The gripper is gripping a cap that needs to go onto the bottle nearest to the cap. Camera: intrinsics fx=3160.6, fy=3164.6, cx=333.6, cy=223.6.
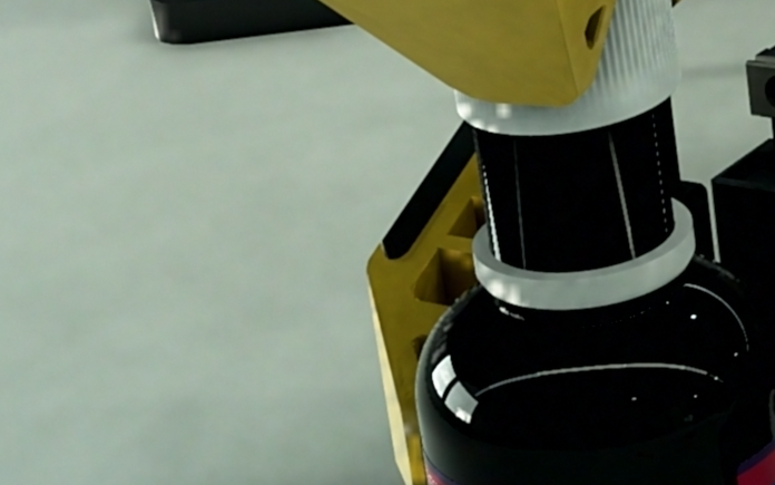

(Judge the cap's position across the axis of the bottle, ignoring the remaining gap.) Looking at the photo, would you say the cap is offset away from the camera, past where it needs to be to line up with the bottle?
No

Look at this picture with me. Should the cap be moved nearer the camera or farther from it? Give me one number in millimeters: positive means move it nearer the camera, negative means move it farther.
-3.5 mm

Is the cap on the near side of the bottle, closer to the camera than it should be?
Yes

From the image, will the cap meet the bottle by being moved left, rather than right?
Yes
